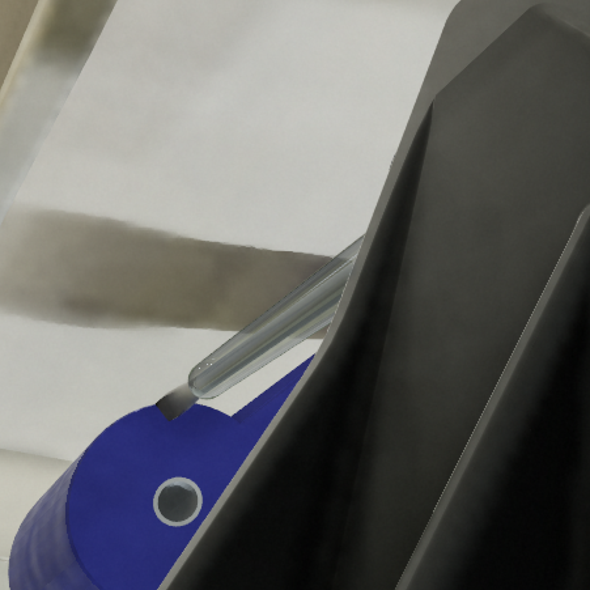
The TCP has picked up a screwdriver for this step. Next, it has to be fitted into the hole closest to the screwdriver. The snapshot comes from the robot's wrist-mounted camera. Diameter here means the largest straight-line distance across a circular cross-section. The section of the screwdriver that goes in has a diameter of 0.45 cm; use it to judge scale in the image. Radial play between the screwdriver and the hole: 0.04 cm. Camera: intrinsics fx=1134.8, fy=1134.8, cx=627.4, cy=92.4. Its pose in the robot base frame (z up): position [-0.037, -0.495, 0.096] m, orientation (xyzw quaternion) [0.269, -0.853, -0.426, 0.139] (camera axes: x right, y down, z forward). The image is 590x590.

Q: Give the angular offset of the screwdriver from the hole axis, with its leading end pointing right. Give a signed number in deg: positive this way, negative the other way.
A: -2

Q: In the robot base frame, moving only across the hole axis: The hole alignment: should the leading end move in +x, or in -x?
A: -x

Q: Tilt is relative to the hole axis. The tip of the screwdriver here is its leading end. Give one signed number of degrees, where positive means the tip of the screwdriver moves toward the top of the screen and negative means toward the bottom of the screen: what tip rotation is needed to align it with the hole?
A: -4

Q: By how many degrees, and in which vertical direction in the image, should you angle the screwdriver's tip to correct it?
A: 4° down

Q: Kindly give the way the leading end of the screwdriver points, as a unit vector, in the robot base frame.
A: [0.04, 1.00, -0.06]

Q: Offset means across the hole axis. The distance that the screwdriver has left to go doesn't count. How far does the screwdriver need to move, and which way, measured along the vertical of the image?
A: 4 mm toward the bottom

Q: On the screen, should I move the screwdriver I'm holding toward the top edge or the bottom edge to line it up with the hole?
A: bottom

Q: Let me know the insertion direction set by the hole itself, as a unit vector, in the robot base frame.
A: [0.00, 1.00, 0.00]
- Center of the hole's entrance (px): (178, 501)
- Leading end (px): (163, 411)
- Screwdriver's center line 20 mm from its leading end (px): (223, 368)
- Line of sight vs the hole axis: 21 deg
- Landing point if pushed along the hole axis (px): (117, 457)
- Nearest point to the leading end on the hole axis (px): (229, 459)
